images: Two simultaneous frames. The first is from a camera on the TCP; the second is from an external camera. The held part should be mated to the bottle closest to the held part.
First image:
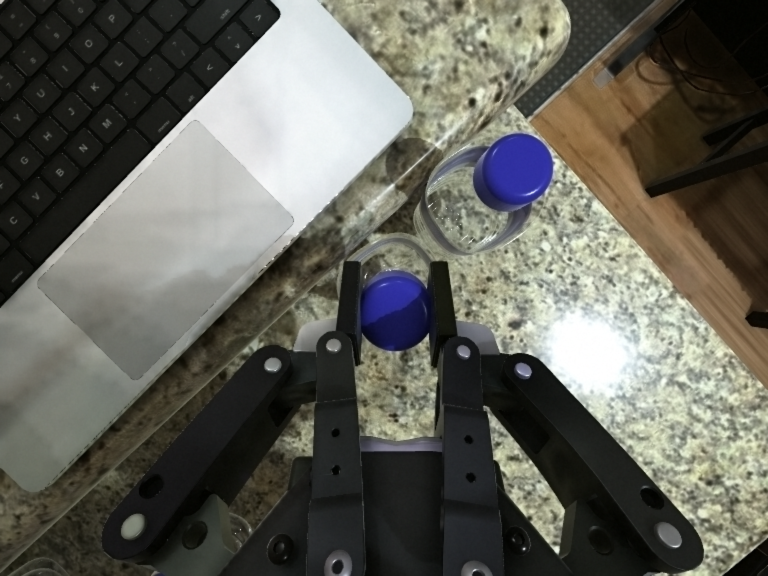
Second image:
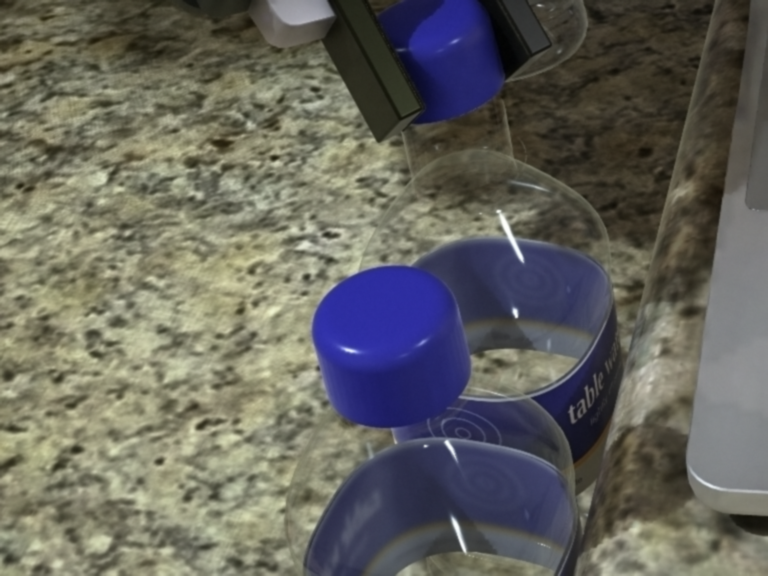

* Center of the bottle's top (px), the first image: (395, 295)
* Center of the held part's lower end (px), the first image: (394, 305)
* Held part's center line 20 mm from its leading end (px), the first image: (395, 316)
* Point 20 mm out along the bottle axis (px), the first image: (396, 298)
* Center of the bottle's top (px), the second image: (452, 115)
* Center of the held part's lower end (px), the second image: (440, 91)
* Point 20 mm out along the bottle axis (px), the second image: (438, 45)
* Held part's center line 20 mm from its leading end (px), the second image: (421, 16)
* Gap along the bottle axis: 5 mm
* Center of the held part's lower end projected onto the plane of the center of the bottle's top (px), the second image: (444, 108)
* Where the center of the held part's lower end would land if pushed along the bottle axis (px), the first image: (394, 304)

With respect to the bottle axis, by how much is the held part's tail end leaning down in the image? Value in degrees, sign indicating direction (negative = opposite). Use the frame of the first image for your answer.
8

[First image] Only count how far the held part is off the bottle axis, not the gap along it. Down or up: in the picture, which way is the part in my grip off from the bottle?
down

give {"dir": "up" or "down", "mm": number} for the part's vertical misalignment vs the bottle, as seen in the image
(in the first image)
{"dir": "down", "mm": 4}

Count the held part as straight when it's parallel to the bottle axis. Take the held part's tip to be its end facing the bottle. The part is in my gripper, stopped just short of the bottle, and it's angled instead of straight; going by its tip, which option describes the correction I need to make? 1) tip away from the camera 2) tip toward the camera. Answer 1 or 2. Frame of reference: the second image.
1

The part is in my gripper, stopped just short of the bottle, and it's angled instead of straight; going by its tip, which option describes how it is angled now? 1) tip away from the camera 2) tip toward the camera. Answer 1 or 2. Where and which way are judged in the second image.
2
